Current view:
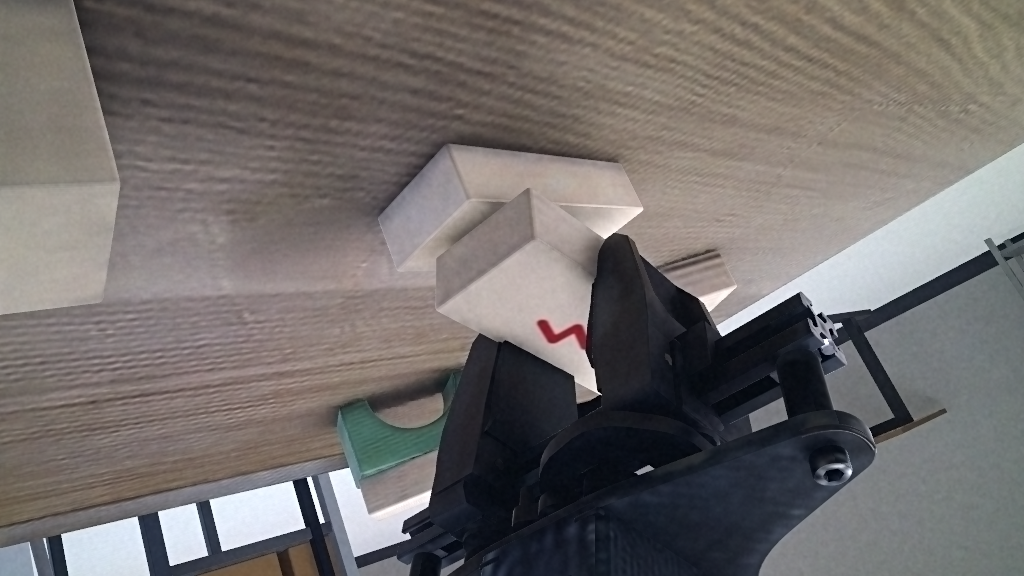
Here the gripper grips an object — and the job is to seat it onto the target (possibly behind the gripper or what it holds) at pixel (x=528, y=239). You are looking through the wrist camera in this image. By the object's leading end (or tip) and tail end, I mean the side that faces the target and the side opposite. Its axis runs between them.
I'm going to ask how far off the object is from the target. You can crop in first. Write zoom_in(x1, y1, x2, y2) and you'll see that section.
zoom_in(350, 0, 810, 460)
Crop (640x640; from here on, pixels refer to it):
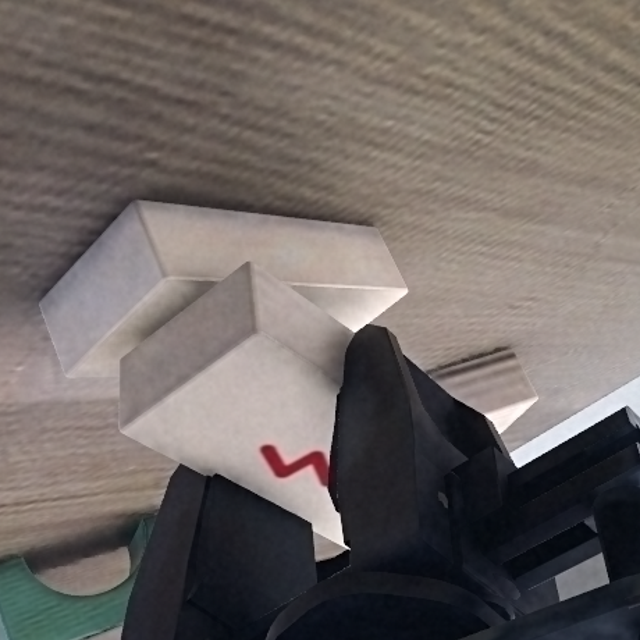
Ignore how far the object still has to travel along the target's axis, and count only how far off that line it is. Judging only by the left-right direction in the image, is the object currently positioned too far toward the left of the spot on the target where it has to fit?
No
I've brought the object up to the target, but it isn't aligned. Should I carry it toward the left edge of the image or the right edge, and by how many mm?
The left edge, 5.7 mm
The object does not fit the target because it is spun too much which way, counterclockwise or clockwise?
clockwise
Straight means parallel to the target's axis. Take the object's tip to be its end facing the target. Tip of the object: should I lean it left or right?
Left.
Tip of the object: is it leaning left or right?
Right.
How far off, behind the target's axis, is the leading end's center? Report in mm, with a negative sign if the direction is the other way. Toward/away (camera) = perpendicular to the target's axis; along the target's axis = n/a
-2.8
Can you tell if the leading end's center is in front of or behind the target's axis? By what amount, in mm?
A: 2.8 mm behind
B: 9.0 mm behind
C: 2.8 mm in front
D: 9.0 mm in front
C
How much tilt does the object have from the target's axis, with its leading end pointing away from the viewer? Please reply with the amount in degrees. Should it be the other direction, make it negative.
23
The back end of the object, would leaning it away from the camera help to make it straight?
Yes
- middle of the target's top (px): (248, 332)
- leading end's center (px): (311, 392)
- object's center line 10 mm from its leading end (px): (318, 440)
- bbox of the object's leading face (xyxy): [117, 255, 487, 496]
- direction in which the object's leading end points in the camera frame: [-0.06, -0.77, 0.64]
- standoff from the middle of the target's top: 15.6 mm
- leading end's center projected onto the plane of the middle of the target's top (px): (276, 313)
